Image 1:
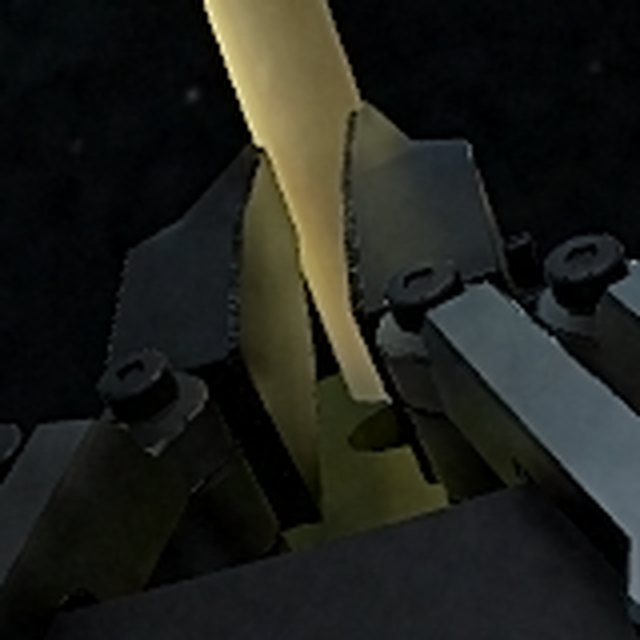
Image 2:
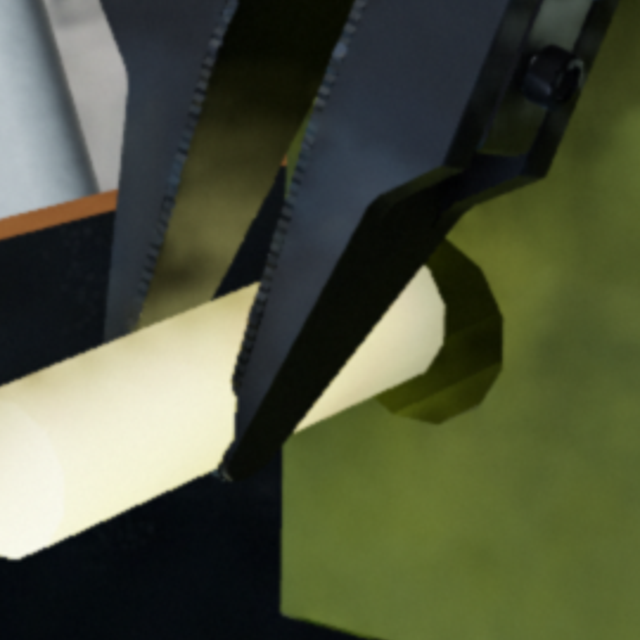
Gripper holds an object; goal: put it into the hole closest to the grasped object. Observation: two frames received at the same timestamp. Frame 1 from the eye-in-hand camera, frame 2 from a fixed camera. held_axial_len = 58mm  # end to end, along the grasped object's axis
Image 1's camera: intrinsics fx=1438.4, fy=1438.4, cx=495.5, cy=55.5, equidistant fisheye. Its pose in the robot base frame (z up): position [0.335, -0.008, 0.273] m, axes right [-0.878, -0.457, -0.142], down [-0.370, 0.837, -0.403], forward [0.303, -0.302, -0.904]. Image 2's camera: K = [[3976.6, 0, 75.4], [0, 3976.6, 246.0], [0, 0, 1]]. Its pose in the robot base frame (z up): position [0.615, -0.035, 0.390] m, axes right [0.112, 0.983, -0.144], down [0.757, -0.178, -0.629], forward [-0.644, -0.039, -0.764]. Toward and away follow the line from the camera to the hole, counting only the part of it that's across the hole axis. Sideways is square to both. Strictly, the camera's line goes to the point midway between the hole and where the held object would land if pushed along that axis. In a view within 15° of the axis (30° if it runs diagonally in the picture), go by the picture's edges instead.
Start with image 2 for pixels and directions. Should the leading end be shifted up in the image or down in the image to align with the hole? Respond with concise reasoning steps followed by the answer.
Leading end at [382, 310], hole at [417, 325]
Gap along the axis ≈ 6.8 mm
Pushed straight in, it lands at [421, 293]
Its miss has a component of 27.8 px up in the image
Scale that way ≈ 10.57 px/mm
Offset = 27.8 / 10.57 = 2.6 mm
So: down

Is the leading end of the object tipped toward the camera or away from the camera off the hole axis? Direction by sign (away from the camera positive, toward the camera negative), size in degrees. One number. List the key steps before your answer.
Leading end at [382, 310]
50 mm back along its center line: [57, 451]
If it were straight, that would be at [56, 458]
The difference has a component of 3.7 px toward the camera
At about 8.93 px/mm, that's 3.7 / 8.93 = 0.4 mm
Its rear end leans asin(0.4 / 50) = 0° that way
So: 0

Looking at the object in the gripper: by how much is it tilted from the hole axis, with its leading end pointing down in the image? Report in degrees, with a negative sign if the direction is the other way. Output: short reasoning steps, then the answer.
Leading end at [382, 310]
50 mm back along its center line: [57, 451]
If it were straight, that would be at [56, 458]
The difference has a component of 6.0 px up in the image
At about 11.97 px/mm, that's 6.0 / 11.97 = 0.5 mm
Its rear end leans asin(0.5 / 50) = 1° that way, so its leading end points down in the image
So: 1

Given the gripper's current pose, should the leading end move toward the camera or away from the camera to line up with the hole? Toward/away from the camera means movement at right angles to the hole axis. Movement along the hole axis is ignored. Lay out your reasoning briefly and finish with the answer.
Image 2: leading end at [382, 310], hole at [417, 325]
Image 1: leading end at [402, 376], hole at [418, 416]
Let g be the gap along the axis, d the offset away from image 2's camera, and s the offset downward in image 2
s ≈ -2.6 mm
In image 2 it looks 2.4 mm out along the axis: 0.59 g + 0.81 d = 2.4
In image 1 it looks 5.4 mm out along the axis: 0.95 g + 0.2 d + 0.25 s = 5.4
Solving: g = 6.8 mm, d = -2.0 mm
So: away
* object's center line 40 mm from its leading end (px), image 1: [291, 76]
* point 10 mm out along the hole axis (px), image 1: [391, 346]
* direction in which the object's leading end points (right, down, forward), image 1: [0.32, 0.94, 0.12]
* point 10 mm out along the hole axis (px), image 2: [359, 352]
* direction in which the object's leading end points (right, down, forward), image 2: [0.60, -0.22, 0.77]
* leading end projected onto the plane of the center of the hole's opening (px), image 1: [421, 424]
